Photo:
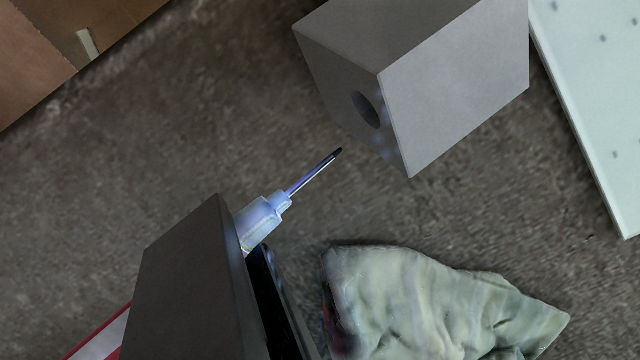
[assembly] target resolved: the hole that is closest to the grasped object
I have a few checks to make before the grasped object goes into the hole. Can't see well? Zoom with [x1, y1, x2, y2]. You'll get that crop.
[210, 80, 440, 310]
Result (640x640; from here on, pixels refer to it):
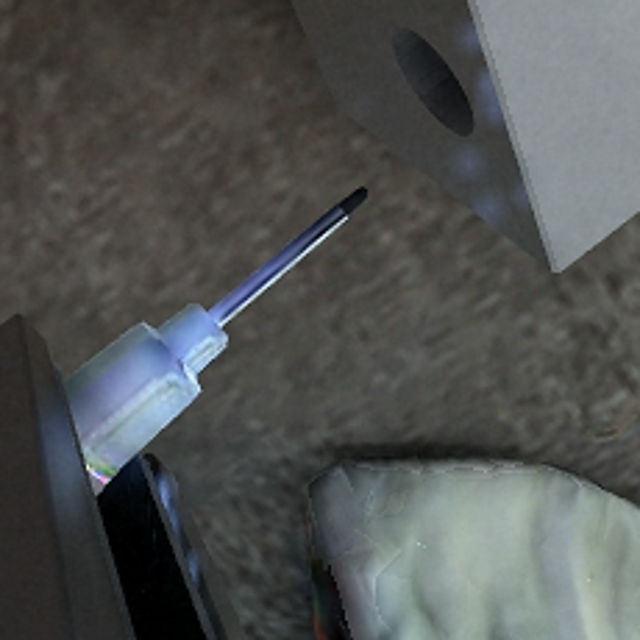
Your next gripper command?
Swing the grasped object's rear end 4.1° toward the top of the picture and 3.4° toward the viewer, pivoting on its leading end. Shift the grasped object 4.6 mm toward the top of the picture. Then push it straight in.
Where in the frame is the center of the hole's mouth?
(432, 82)
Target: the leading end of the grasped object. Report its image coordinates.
(367, 189)
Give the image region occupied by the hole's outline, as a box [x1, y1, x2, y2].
[391, 26, 474, 135]
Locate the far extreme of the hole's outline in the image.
(416, 95)
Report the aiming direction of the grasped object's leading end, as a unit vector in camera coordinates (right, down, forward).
[0.76, -0.65, 0.09]
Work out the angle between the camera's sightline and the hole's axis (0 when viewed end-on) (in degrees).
71.3°
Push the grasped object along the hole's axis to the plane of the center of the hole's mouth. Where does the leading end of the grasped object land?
(459, 121)
